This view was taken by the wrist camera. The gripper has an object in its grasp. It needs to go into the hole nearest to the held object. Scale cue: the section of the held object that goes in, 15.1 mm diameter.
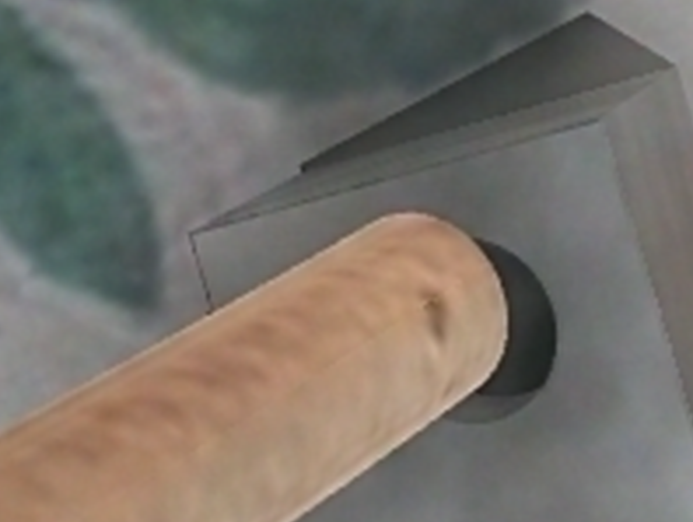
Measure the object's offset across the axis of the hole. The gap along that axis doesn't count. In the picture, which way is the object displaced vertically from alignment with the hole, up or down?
Up
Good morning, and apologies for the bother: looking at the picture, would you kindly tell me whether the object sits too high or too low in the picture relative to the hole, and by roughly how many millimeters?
Too high, by 5.9 mm
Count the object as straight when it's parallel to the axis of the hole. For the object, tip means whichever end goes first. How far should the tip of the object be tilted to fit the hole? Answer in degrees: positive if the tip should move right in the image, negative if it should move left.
-12°
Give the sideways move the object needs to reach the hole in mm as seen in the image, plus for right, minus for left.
-1.2 mm
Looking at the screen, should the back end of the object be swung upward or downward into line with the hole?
upward
